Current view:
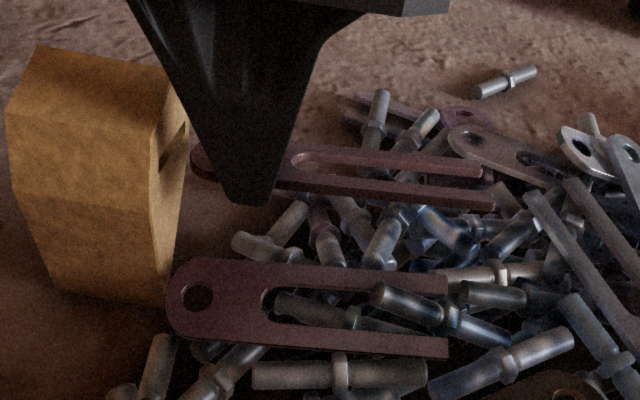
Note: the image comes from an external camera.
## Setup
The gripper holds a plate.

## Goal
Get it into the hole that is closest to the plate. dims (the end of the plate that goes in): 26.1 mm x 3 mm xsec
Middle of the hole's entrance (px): [172, 145]
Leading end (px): [191, 153]
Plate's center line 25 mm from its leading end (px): [276, 162]
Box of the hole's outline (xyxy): [158, 119, 185, 174]
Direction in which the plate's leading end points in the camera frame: [-0.99, -0.10, 0.00]
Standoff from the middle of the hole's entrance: 0.005 m
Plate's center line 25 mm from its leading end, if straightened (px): [275, 168]
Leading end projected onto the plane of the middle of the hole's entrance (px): [172, 150]
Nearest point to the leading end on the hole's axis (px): [191, 148]

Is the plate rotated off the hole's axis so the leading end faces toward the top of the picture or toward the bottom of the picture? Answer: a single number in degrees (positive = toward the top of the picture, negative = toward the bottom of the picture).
-4

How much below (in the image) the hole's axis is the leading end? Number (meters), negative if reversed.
0.001

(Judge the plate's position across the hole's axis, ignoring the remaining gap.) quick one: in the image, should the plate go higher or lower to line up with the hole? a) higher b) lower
a

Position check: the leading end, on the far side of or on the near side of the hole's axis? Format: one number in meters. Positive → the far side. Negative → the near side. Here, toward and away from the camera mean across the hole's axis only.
0.001

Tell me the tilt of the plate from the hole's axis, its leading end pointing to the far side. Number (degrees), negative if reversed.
1

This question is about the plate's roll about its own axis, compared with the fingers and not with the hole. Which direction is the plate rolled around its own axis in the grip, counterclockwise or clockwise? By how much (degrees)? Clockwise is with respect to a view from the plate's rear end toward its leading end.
0 degrees
